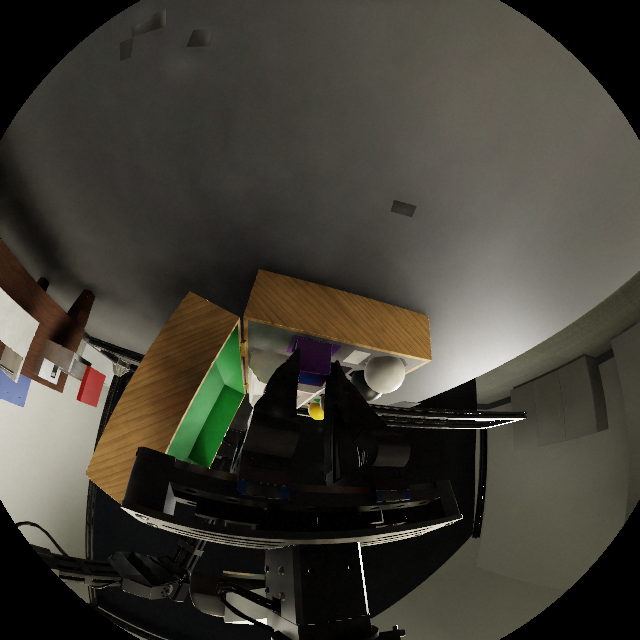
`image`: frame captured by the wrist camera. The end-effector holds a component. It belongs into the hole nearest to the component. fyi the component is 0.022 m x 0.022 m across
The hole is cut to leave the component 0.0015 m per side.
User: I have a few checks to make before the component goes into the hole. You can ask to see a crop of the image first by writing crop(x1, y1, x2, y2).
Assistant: crop(280, 290, 380, 390)
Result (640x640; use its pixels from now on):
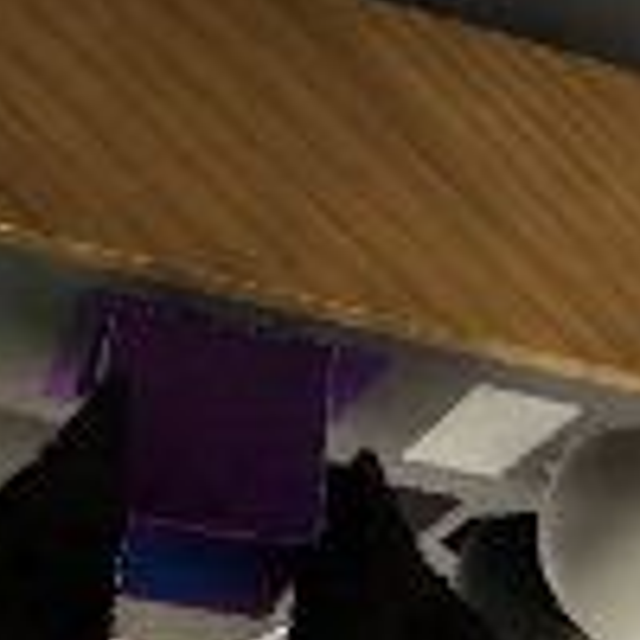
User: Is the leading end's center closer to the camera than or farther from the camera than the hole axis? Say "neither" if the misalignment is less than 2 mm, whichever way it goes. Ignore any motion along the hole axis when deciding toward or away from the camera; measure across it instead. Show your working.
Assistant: Leading end at (206, 371), hole at (205, 378)
Gap along the axis ≈ 2.0 mm
Pushed straight in, it lands at (209, 354)
Its miss has a component of 24.5 px closer to the camera
Scale that way ≈ 3.74 px/mm
Offset = 24.5 / 3.74 = 6.6 mm
Answer: Closer
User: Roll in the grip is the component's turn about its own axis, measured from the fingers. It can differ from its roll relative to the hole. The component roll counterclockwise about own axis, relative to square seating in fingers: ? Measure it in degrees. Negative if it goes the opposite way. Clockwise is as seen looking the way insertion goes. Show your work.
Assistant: Across its leading end, its midline runs from (101, 352) to (309, 390)
Square in the fingers, that would run from (106, 342) to (302, 399)
So it's rolled about 11° counterclockwise
Answer: 11
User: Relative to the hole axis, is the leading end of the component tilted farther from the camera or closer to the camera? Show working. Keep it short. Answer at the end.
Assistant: If it were straight, the component would be seen about 67° from end-on
It's seen about 62° from end-on
Its tail end leans 67 - 62 = 5° closer to the camera, so its leading end points farther from the camera
Answer: Farther
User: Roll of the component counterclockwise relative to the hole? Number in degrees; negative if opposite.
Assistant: 4
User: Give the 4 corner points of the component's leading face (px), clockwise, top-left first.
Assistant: (116, 300), (336, 341), (285, 434), (88, 398)
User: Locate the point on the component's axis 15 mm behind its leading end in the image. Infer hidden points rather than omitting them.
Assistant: (190, 504)
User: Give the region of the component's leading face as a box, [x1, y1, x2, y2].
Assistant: [88, 300, 336, 434]
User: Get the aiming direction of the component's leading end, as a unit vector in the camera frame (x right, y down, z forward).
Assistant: [0.09, -0.82, 0.57]
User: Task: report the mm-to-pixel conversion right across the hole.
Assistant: 9.3
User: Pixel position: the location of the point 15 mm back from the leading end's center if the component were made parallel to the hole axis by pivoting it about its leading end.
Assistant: (184, 508)
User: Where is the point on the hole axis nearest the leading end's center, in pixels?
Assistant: (202, 395)
